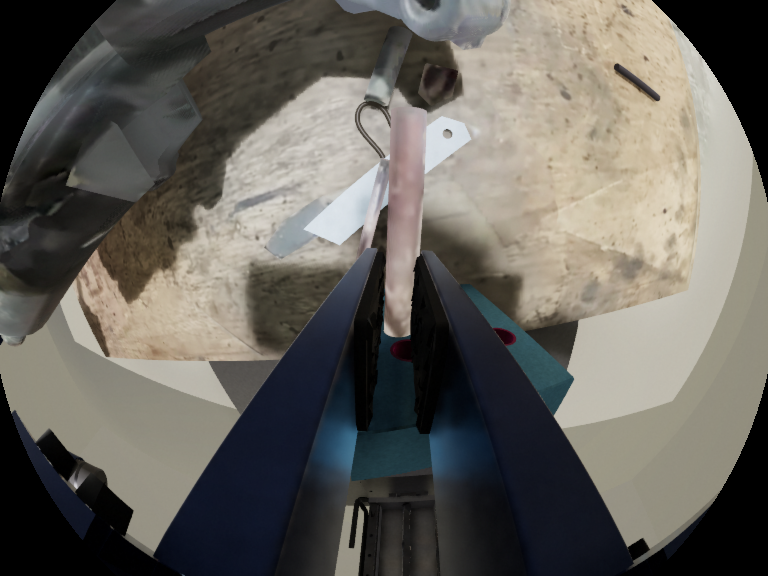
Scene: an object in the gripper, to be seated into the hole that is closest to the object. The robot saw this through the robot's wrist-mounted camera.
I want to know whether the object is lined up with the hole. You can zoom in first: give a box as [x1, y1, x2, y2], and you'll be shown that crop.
[310, 220, 510, 420]
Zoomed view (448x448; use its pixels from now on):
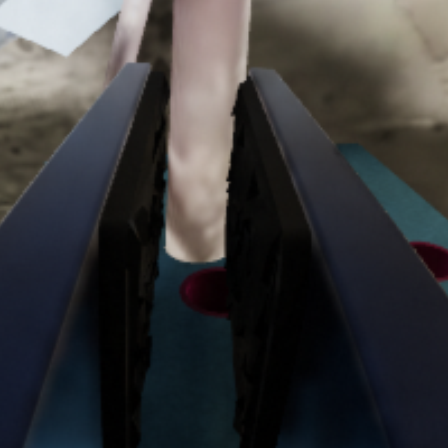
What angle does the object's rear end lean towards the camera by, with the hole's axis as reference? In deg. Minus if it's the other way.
-1
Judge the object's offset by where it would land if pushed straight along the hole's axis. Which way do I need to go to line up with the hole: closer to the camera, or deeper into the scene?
Closer to the camera.
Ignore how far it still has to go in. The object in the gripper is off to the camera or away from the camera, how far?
Away from the camera, 3 mm.
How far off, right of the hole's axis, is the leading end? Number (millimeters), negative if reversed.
-4
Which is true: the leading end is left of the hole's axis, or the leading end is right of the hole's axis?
left
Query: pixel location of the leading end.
(198, 246)
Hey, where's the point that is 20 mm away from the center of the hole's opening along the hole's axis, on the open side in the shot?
(235, 176)
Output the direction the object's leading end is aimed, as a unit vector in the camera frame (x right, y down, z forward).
[-0.03, 0.92, 0.39]
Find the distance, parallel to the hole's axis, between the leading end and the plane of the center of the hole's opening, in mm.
6 mm
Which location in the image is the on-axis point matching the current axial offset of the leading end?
(226, 261)
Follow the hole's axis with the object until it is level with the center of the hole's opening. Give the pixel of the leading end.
(196, 276)
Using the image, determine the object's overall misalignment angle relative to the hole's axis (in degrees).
1°
